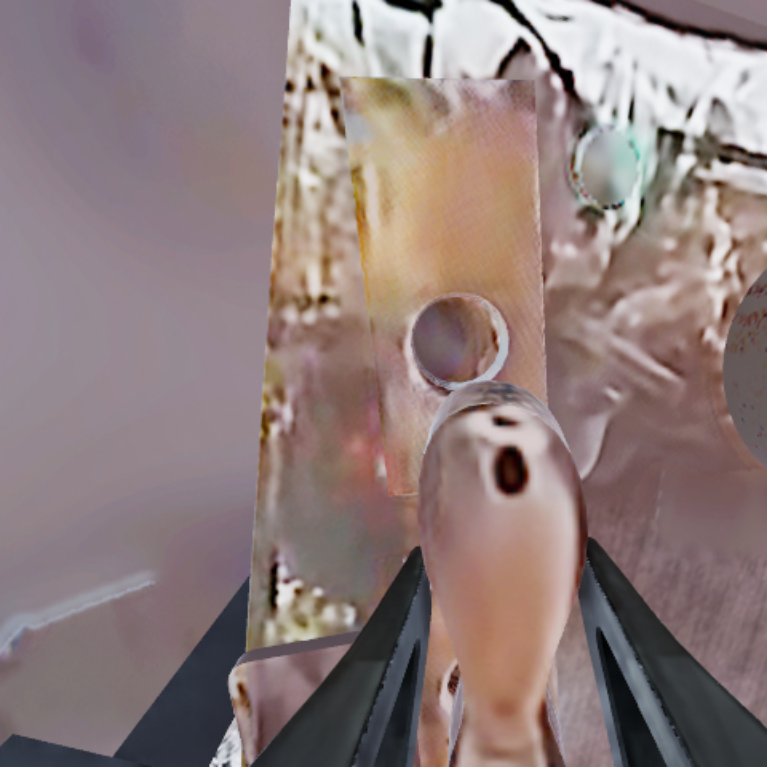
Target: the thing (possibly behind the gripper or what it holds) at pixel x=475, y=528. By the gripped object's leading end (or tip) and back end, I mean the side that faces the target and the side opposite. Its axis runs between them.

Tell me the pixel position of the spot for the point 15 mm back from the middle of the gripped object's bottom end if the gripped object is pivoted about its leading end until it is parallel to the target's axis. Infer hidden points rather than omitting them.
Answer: [505, 624]
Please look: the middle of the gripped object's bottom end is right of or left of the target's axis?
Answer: Right
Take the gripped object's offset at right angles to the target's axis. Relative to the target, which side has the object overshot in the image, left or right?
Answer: Right
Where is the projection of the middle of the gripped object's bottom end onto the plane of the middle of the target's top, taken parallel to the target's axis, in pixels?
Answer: [483, 527]
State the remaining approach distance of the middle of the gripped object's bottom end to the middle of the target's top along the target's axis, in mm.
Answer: 29.4 mm
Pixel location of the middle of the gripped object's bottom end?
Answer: [496, 582]
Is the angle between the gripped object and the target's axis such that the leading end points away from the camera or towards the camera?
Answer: Away
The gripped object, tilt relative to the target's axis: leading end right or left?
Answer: Right
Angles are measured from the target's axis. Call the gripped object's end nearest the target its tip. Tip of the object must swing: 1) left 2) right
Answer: 1
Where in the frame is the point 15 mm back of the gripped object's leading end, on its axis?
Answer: [496, 624]
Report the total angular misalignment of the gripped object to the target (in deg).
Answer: 9°
